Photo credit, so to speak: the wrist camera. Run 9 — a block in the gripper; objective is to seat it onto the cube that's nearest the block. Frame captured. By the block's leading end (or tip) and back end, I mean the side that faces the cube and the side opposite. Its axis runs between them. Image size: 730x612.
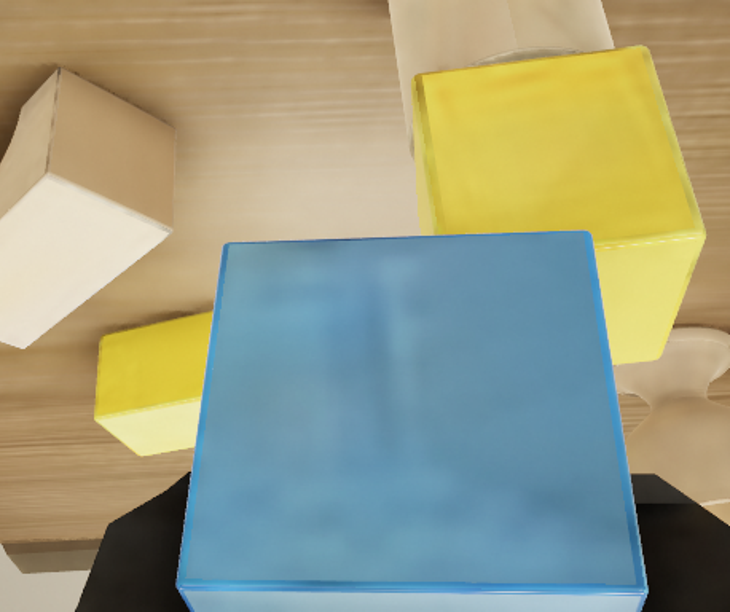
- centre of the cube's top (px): (560, 318)
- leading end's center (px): (417, 429)
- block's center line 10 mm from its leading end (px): (417, 516)
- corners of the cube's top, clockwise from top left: (434, 265), (712, 232), (663, 362), (440, 387)
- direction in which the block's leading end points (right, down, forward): [0.06, -0.79, 0.62]
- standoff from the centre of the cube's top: 16.3 mm
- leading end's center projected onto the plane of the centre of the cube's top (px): (401, 298)
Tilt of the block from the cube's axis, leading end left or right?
right
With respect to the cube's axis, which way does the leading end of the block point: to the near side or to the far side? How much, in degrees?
8° to the far side
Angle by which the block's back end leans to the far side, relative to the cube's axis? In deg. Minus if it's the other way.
-8
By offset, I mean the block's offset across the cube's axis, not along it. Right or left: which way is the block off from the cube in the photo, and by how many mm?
Left, 17.8 mm
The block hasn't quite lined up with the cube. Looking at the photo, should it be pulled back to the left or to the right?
It should be pulled back to the right.
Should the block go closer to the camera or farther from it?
Farther
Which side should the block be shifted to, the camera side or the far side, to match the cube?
The far side, 10.6 mm.
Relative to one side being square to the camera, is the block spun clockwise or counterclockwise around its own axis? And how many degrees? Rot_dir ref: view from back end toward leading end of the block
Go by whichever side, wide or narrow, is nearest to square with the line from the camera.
2° counterclockwise
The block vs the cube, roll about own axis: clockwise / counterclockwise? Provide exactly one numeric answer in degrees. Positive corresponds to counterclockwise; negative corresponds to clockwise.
-1
